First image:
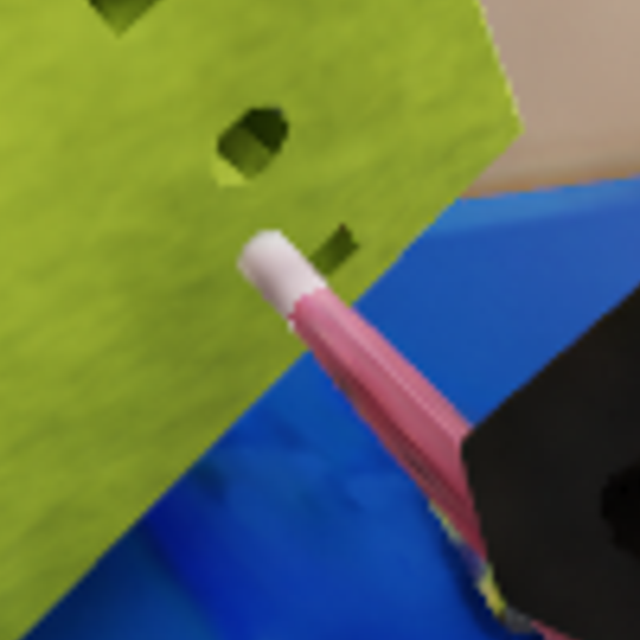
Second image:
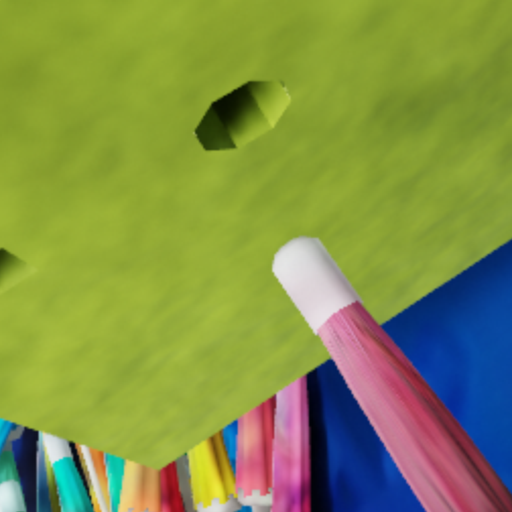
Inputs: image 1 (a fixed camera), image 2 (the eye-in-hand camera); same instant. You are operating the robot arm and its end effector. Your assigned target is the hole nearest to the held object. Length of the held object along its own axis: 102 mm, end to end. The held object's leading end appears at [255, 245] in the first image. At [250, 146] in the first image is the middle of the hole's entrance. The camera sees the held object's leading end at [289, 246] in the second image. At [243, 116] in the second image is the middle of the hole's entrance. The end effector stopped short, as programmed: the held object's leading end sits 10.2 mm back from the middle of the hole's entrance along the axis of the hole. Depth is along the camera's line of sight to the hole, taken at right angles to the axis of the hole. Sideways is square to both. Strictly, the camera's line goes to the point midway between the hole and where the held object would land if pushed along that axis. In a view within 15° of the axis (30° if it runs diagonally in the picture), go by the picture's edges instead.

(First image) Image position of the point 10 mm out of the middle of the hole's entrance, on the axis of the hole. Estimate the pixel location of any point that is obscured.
[318, 205]

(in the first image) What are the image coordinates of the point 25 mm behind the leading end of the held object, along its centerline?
[427, 438]

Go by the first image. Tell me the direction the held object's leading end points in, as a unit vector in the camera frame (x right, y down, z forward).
[-0.67, -0.68, 0.29]

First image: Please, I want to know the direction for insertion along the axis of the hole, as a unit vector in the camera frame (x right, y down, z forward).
[-0.72, -0.61, 0.33]

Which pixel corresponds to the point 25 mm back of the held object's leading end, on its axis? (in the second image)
[450, 477]

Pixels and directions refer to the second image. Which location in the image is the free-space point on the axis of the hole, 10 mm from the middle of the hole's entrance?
[296, 200]

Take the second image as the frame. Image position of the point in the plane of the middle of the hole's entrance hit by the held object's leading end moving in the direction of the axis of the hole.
[239, 163]

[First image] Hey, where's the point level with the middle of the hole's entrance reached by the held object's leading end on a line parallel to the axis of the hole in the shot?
[185, 182]

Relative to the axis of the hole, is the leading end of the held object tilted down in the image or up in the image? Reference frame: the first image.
Up

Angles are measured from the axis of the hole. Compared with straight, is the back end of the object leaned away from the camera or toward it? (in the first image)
Away from the camera

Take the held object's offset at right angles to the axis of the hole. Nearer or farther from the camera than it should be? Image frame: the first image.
nearer

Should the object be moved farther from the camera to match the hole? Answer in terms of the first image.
Yes
